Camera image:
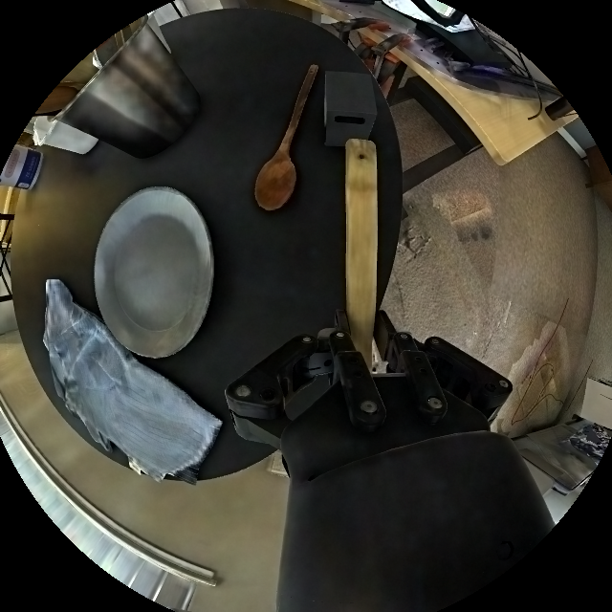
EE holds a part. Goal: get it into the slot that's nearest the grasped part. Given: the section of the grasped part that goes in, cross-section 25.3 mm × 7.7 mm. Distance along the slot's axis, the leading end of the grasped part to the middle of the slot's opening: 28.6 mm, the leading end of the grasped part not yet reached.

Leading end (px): (360, 140)
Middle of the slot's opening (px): (349, 119)
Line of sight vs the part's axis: 53°
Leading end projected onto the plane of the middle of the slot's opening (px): (358, 115)

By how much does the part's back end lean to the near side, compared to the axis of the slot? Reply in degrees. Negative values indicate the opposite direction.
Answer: +4

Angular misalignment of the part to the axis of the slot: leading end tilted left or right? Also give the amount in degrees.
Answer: 0°

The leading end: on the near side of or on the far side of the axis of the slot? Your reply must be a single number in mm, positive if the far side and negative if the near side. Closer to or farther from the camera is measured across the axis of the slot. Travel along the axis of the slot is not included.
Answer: -6.2

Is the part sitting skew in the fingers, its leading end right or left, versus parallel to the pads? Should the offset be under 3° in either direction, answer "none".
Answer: none
